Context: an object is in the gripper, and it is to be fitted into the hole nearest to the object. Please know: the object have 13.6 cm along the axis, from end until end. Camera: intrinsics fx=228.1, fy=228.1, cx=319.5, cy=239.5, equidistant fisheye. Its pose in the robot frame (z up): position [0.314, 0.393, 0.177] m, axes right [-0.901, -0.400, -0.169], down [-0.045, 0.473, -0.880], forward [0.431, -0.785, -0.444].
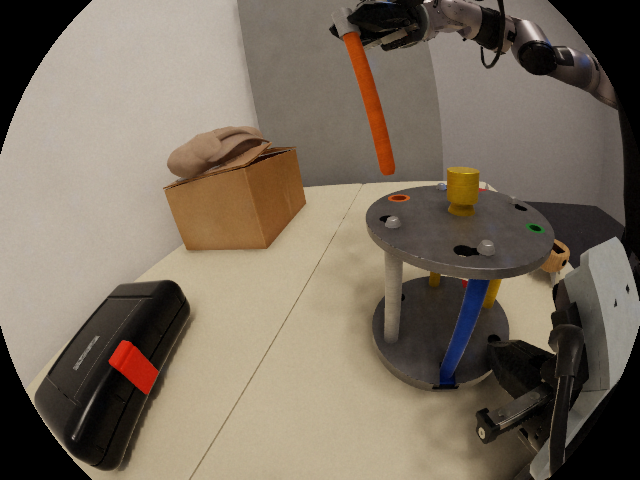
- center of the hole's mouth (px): x=398, y=197
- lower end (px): x=388, y=174
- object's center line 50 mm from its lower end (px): x=373, y=108
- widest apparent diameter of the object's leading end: 13 px
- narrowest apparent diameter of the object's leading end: 2 px
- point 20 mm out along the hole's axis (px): x=397, y=173
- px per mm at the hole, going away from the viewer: 0.4
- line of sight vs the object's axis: 80 deg
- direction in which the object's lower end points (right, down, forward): [0.26, 0.89, 0.38]
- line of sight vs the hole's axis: 72 deg
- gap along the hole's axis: 21 mm
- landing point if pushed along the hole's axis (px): x=390, y=200
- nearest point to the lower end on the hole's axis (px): x=397, y=172
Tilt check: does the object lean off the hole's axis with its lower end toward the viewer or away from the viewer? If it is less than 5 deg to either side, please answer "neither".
neither
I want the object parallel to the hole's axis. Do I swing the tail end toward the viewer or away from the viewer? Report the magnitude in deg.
toward, 2 deg
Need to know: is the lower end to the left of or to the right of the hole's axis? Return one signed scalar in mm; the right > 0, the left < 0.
-7
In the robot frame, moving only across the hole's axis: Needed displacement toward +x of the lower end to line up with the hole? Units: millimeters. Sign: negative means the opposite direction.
-6
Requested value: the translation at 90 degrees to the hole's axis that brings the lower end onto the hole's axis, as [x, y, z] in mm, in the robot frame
[-6.0, -6.1, 0.0]
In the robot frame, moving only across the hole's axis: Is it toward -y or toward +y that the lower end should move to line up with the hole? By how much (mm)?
Hard to tell from this view: somewhere between 12 mm -y and 1 mm -y. I'd look again from closer, or from another side.
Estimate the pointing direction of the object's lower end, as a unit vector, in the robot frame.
[-0.11, 0.02, -0.99]
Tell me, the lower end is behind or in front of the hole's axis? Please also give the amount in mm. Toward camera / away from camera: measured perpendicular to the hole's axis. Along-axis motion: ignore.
Can't tell exactly from this view: somewhere between 9 mm in front and 2 mm behind. A closer look or another angle would help.
